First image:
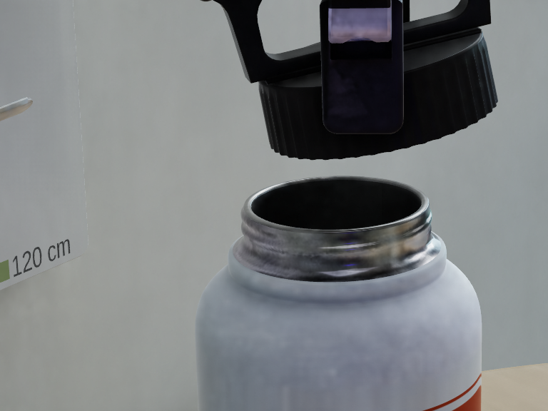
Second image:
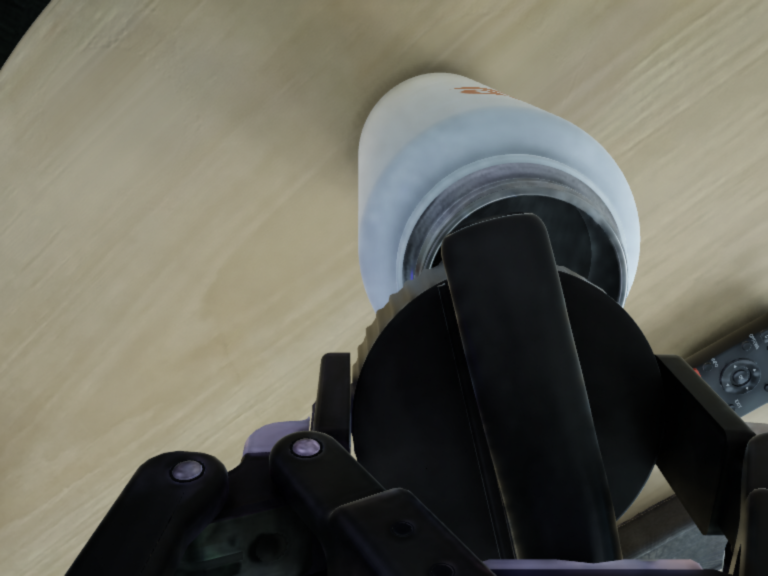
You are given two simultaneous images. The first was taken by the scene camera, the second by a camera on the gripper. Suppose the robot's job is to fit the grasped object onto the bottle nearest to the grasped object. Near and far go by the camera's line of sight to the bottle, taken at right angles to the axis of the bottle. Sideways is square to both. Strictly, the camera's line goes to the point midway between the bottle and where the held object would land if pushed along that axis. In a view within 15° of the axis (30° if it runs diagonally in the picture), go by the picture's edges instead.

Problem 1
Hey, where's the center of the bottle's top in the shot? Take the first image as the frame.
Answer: (335, 201)
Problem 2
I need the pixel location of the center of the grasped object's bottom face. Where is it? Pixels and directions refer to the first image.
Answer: (383, 122)
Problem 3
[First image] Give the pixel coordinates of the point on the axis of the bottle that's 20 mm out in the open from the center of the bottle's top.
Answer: (334, 139)
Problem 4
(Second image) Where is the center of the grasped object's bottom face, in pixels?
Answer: (492, 391)
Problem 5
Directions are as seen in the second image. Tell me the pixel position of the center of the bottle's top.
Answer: (524, 290)
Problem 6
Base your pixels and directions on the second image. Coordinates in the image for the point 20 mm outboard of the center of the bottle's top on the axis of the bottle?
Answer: (542, 318)
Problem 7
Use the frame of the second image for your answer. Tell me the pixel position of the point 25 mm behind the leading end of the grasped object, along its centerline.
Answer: (513, 428)
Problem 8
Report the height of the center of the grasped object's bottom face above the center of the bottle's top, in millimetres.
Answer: 28.8
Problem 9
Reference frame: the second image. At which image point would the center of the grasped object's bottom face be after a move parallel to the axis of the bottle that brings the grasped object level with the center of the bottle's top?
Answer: (473, 342)
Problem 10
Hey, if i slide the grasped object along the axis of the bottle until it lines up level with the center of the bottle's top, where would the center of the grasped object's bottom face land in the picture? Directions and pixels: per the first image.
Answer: (384, 214)
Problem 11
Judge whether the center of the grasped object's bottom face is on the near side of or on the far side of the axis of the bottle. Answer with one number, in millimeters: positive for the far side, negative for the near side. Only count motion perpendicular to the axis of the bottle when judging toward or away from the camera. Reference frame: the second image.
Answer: 7.5
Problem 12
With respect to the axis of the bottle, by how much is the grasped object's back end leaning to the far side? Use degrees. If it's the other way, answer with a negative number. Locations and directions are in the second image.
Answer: -9.3
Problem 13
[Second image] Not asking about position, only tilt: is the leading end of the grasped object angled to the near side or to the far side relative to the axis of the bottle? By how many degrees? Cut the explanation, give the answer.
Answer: 9.3° to the far side
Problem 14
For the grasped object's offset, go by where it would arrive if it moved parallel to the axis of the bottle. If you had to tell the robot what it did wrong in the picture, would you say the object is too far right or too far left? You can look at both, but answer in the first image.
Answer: I'd say it's too far right.
